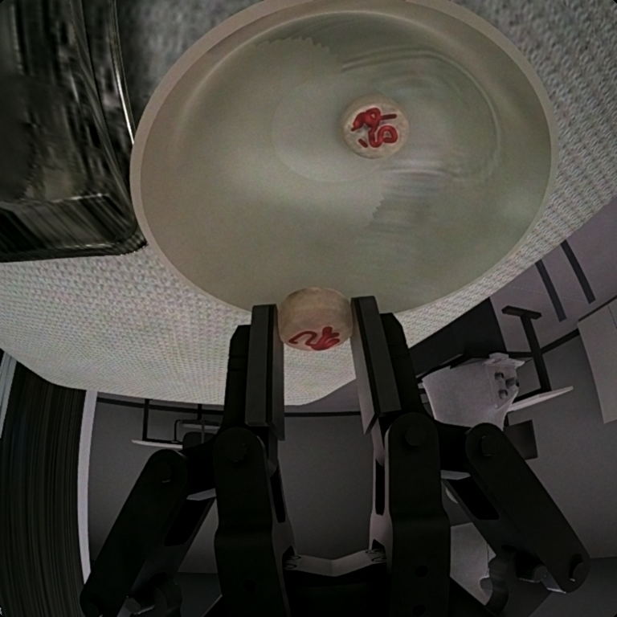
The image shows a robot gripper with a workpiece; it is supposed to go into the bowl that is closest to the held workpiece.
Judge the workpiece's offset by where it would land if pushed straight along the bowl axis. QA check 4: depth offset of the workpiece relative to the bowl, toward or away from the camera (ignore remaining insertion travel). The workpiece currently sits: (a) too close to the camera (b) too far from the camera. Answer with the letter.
b
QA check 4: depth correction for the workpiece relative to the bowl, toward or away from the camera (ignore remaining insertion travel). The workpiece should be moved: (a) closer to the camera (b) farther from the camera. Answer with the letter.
a
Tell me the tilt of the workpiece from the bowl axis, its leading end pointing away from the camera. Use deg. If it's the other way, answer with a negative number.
7
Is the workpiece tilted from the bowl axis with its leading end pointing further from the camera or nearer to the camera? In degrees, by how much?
7 deg further
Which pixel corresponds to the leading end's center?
(314, 307)
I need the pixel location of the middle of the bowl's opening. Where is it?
(361, 229)
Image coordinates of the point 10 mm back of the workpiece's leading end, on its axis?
(316, 333)
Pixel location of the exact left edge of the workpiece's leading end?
(279, 312)
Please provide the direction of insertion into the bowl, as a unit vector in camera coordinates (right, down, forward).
[-0.06, -0.88, 0.47]
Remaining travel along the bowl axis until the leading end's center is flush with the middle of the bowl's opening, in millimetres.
7.7 mm
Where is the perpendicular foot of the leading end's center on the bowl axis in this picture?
(366, 250)
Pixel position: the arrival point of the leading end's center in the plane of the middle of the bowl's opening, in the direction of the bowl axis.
(312, 288)
